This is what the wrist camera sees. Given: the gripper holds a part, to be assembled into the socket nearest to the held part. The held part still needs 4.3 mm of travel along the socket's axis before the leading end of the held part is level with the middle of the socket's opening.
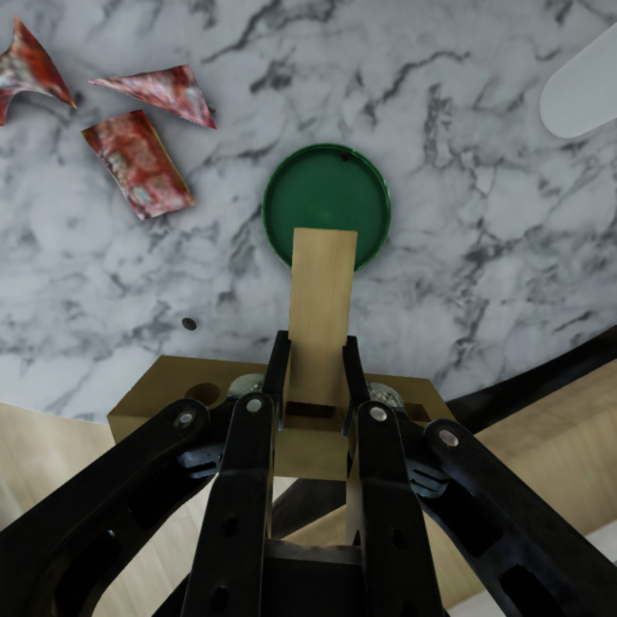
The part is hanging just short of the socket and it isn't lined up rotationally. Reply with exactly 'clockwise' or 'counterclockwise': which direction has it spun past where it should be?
clockwise

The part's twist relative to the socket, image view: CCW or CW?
CW

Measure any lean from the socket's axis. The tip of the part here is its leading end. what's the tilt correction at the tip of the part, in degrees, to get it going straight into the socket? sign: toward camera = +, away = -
-14°

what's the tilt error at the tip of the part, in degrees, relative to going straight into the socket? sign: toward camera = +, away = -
+14°

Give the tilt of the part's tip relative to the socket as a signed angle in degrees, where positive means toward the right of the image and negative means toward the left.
+4°

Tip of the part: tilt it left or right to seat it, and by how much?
Left by 4°

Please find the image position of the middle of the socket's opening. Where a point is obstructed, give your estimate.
[311, 403]

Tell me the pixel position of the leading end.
[313, 395]

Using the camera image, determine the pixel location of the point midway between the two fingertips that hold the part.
[315, 349]

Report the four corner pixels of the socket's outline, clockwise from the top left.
[286, 389], [337, 393], [340, 419], [283, 414]

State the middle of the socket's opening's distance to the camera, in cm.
12.8 cm

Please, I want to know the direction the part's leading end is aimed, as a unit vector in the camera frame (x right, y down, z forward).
[-0.07, 0.98, 0.18]

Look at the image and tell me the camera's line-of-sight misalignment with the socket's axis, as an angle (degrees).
45 degrees

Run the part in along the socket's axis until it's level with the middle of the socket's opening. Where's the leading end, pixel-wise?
[311, 402]

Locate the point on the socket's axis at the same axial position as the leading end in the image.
[313, 396]
